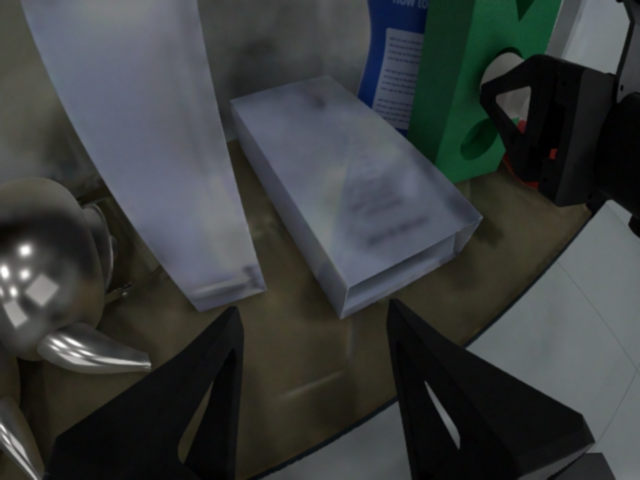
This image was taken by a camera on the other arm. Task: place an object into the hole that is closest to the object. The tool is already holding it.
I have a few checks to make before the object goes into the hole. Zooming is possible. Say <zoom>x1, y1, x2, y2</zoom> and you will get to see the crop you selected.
<zoom>440, 20, 540, 120</zoom>
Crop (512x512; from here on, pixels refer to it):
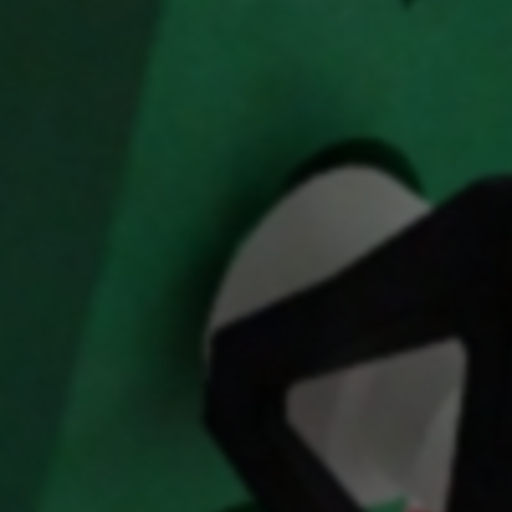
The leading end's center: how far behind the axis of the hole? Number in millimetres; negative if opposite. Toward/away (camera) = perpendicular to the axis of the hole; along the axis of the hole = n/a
-8
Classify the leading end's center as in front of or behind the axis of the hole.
In front
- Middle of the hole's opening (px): (324, 277)
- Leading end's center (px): (314, 308)
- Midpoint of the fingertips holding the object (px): (347, 390)
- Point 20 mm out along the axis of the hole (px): (418, 347)
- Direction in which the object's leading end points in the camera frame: [-0.34, -0.77, 0.53]
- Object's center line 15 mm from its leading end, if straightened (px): (386, 362)
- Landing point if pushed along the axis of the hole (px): (284, 285)
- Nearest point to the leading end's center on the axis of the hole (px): (355, 299)
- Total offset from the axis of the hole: 9 mm
